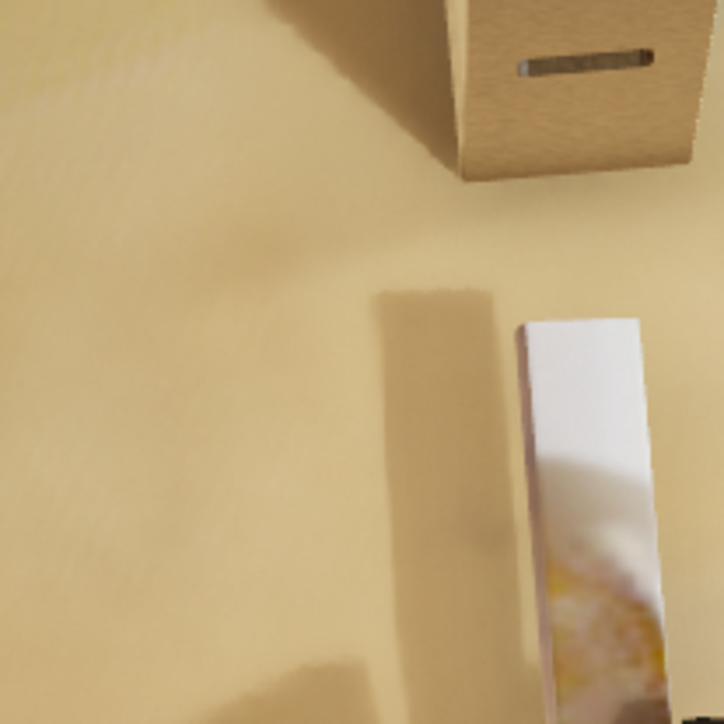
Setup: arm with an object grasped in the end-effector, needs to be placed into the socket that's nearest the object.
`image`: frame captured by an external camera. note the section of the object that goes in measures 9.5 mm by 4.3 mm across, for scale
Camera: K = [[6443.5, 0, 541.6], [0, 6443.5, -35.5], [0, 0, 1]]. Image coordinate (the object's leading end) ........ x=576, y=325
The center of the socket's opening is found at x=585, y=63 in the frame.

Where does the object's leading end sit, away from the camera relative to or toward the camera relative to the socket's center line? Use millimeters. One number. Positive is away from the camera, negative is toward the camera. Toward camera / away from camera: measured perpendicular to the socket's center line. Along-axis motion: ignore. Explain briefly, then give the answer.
Leading end at x=576, y=325, socket at x=585, y=63
Gap along the axis ≈ 20.2 mm
Pushed straight in, it lands at x=552, y=75
Its miss has a component of 9.0 px away from the camera
Scale that way ≈ 3.19 px/mm
Offset = 9.0 / 3.19 = 2.8 mm
Answer: 2.8
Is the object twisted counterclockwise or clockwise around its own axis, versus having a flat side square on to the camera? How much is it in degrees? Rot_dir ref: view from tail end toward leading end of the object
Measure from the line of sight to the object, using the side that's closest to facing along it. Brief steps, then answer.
Across its leading end, its midline runs from x=517, y=327 to x=634, y=323
Square to the camera, that would run from x=516, y=330 to x=636, y=320
So it's rolled about 13° clockwise
Answer: clockwise, 13°
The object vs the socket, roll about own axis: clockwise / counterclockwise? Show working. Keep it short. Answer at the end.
Across its leading end, its midline runs from x=517, y=327 to x=634, y=323
Matched to the socket, that would run from x=516, y=330 to x=636, y=320
So it's rolled about 11° clockwise
Answer: clockwise
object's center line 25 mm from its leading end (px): x=603, y=643
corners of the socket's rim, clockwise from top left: x=517, y=59, x=655, y=48, x=652, y=66, x=516, y=77
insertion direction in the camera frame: [-0.09, -0.96, 0.27]
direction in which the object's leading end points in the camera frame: [-0.08, -0.96, 0.26]
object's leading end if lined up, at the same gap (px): x=609, y=314
